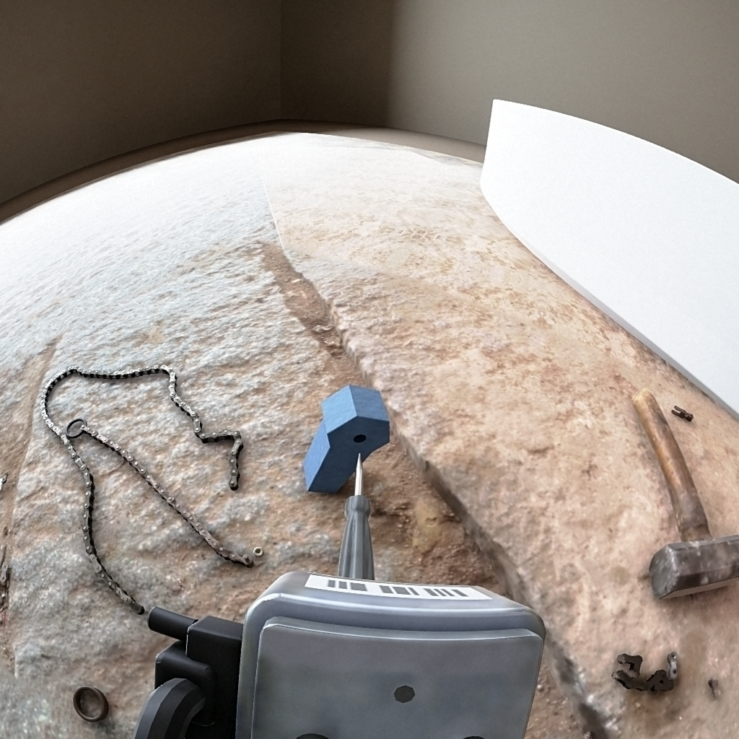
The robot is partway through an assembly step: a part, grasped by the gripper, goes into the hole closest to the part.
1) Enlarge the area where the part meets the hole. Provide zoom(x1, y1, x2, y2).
zoom(300, 410, 400, 510)
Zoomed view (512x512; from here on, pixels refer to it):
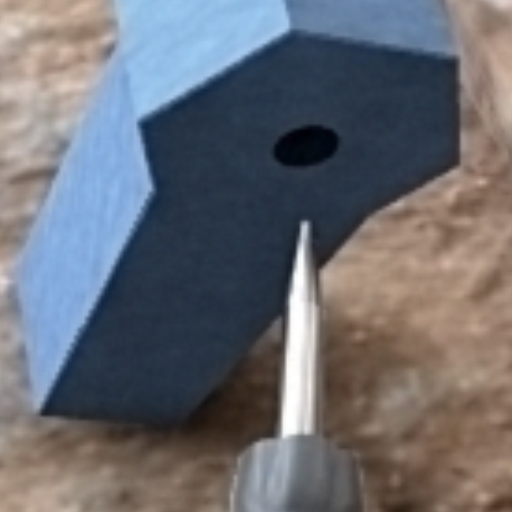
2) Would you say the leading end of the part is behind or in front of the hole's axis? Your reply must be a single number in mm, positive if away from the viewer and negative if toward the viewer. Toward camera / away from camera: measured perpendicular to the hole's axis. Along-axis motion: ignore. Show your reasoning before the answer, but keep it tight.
Leading end at (306, 227), hole at (306, 147)
Gap along the axis ≈ 13.6 mm
Pushed straight in, it lands at (288, 155)
Its miss has a component of 4.1 px away from the viewer
Scale that way ≈ 3.83 px/mm
Offset = 4.1 / 3.83 = 1.1 mm
=> 1.1
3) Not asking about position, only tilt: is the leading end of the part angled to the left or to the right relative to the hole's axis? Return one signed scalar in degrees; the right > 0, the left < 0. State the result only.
9
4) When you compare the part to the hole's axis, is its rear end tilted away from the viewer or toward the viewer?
toward
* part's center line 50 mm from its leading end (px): (299, 462)
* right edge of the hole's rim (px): (339, 138)
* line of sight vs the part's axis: 38°
